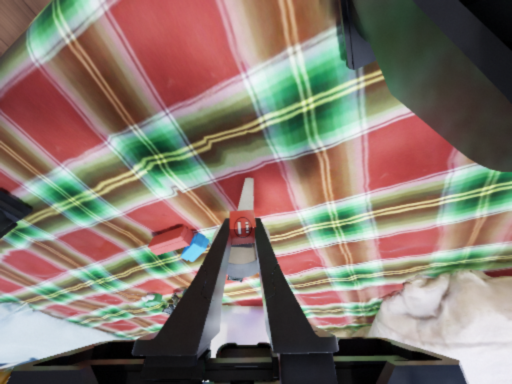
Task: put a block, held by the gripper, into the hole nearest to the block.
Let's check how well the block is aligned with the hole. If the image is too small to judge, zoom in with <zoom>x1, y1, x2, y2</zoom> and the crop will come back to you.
<zoom>210, 210, 310, 310</zoom>
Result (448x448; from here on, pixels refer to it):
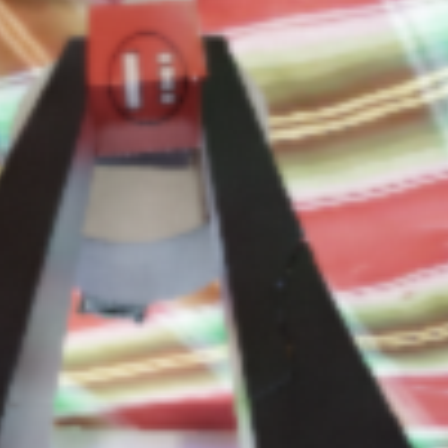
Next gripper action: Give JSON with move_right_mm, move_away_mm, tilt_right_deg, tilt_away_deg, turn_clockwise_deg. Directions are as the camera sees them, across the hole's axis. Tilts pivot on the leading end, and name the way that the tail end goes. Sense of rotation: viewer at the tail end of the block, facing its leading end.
{"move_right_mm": -1.6, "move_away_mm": 2.0, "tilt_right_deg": -1, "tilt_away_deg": -1, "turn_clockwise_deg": 9}
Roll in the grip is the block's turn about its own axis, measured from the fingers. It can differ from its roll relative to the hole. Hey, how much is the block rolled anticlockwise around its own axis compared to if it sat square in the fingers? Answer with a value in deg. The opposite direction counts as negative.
6
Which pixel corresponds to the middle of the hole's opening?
(140, 123)
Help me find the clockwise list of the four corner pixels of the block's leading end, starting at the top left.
(94, 76), (196, 67), (207, 148), (96, 158)
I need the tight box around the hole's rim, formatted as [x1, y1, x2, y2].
[78, 81, 196, 169]
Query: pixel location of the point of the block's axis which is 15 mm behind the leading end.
(144, 49)
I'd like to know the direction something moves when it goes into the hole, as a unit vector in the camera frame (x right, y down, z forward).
[0.01, 0.77, 0.63]
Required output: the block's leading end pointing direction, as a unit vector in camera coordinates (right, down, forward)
[0.00, 0.78, 0.62]
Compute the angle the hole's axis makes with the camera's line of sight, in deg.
37°
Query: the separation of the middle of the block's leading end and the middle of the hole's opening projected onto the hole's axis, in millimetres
5.7 mm
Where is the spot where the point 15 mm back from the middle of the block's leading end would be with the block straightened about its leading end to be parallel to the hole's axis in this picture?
(143, 50)
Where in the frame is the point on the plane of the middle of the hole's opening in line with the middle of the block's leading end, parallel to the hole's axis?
(150, 131)
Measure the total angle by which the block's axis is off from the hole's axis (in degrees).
1°
